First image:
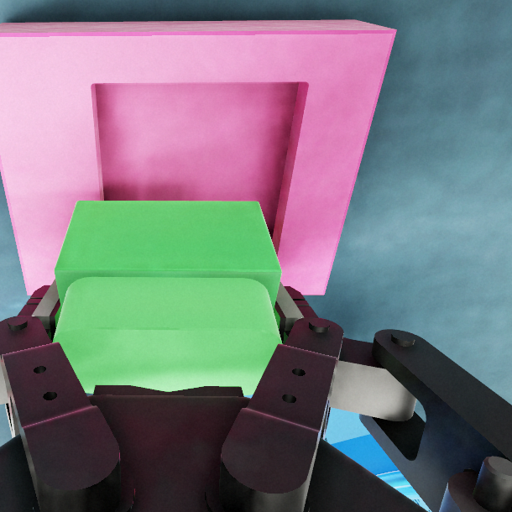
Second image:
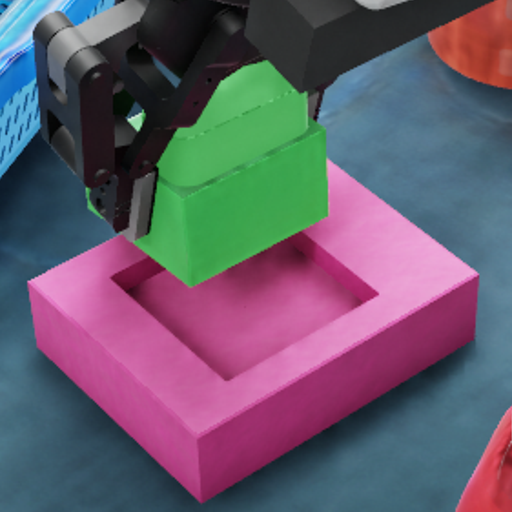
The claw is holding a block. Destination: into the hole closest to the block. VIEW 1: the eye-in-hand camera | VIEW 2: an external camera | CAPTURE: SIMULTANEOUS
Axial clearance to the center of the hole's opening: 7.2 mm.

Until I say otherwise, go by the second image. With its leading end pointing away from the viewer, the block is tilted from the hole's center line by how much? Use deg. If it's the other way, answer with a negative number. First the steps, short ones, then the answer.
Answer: Leading end at [208, 211]
30 mm back along its center line: [202, 141]
If it were straight, that would be at [204, 145]
The difference has a component of 3.6 px away from the viewer
At about 1.79 px/mm, that's 3.6 / 1.79 = 2.0 mm
Its rear end leans asin(2.0 / 30) = 4° that way, so its leading end points toward the viewer
So: -4
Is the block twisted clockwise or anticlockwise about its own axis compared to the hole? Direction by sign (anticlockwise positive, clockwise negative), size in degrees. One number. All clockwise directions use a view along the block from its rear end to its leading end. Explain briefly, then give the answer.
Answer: Across its leading end, its midline runs from [137, 246] to [276, 177]
Matched to the hole, that would run from [137, 246] to [276, 177]
So it's rolled about 0°
So: 0
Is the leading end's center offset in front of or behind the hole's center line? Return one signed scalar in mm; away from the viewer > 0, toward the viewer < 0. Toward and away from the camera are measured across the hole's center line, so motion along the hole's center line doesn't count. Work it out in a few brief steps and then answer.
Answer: The second image: leading end at [208, 211], hole at [244, 285]
The first image: leading end at [166, 271], hole at [194, 183]
Let g be the gap along the axis, d the offset away from the second image's camera, and s the offset to the right in the second image
s ≈ -11.3 mm
In the second image it looks 27.1 mm out along the axis: 0.74 g + 0.67 d + 0.01 s = 27.1
In the first image it looks -16.4 mm across the axis (right is positive): -0.74 d - 0.67 s = -16.4
Solving: g = 7.4 mm, d = 32.4 mm
So: 32.4
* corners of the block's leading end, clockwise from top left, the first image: [75, 200], [259, 201], [239, 328], [93, 327]
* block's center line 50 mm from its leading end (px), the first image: [166, 380]
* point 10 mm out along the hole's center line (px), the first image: [196, 196]
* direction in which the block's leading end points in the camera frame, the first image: [0.03, -0.61, 0.79]
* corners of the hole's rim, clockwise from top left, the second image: [108, 277], [260, 198], [380, 294], [226, 382]
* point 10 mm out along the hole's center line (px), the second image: [243, 264]
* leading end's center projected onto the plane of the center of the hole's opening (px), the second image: [209, 226]
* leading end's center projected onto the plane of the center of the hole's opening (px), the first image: [166, 261]
